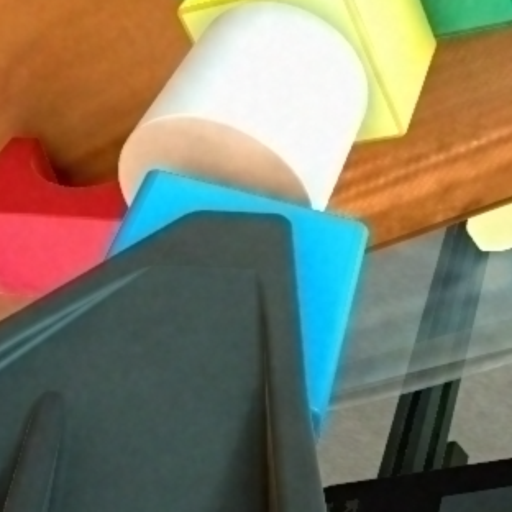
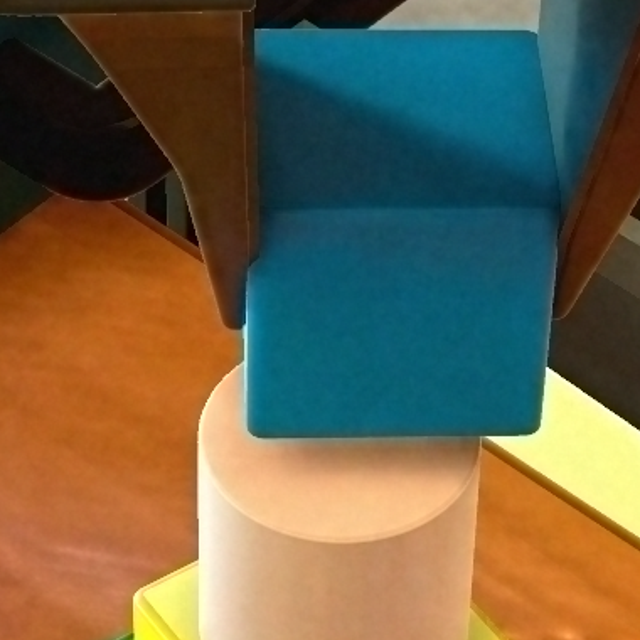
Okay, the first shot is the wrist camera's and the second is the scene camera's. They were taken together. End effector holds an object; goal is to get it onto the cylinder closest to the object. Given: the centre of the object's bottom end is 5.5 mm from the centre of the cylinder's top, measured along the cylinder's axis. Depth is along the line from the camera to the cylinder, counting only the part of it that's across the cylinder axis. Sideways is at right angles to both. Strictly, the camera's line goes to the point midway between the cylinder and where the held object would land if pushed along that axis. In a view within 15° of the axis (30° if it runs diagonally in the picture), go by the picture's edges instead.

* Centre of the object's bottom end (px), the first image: [247, 269]
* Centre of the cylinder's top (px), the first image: [214, 201]
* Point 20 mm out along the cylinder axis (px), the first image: [155, 306]
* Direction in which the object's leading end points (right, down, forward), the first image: [0.20, -0.66, 0.72]
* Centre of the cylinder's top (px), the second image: [340, 433]
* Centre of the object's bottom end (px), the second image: [387, 343]
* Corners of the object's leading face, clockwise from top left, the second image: [240, 253], [519, 251], [542, 437], [246, 441]
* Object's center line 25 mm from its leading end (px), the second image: [395, 147]
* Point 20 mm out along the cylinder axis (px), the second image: [344, 292]
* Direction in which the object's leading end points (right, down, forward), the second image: [-0.04, 0.75, 0.65]
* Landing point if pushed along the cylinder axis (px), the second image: [385, 381]
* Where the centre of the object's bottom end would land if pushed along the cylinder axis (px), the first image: [260, 242]
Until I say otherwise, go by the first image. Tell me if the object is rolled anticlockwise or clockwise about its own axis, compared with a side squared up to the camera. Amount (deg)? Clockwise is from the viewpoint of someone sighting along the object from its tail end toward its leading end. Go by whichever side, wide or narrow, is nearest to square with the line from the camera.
Anticlockwise, 7 deg
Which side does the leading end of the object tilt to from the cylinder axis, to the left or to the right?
Left
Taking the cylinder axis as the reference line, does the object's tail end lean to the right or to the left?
Right
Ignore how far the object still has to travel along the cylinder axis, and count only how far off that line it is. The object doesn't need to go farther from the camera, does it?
No, it doesn't.
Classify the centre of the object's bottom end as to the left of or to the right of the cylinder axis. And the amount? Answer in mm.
Right, 8.2 mm
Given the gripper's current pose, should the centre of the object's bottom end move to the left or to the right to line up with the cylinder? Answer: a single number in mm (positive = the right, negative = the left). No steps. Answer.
-8.2
